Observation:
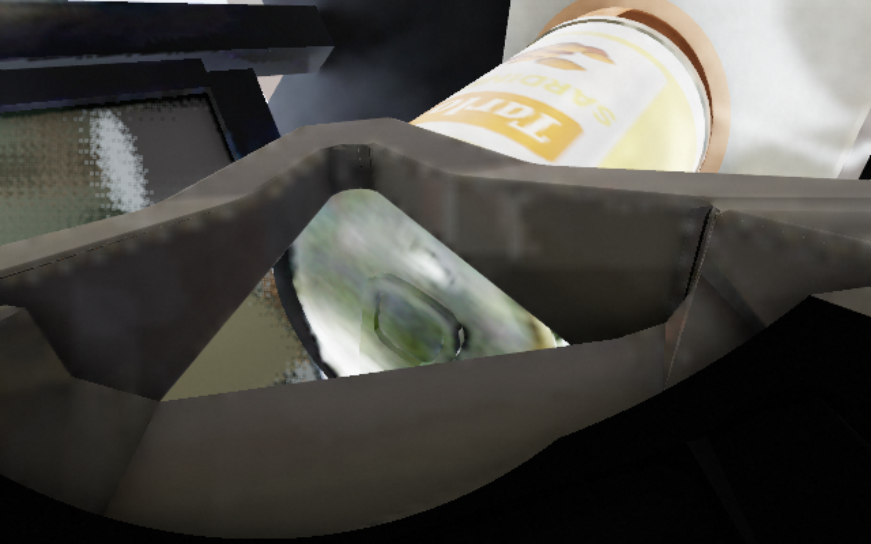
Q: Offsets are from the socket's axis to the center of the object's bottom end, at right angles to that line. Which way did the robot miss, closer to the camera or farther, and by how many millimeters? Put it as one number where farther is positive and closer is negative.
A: -4 mm

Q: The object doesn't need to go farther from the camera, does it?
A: Yes, it does.

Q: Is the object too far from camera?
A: No

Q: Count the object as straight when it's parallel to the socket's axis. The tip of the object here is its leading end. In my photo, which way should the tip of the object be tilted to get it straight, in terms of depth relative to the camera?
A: Toward the camera

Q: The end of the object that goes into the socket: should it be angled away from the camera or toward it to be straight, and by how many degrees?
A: Toward the camera, 10°

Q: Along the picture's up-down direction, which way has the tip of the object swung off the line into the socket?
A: Upward

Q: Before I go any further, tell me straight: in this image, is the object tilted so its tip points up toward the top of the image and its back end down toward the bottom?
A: Yes

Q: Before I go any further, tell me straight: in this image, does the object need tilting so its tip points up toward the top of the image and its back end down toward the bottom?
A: No
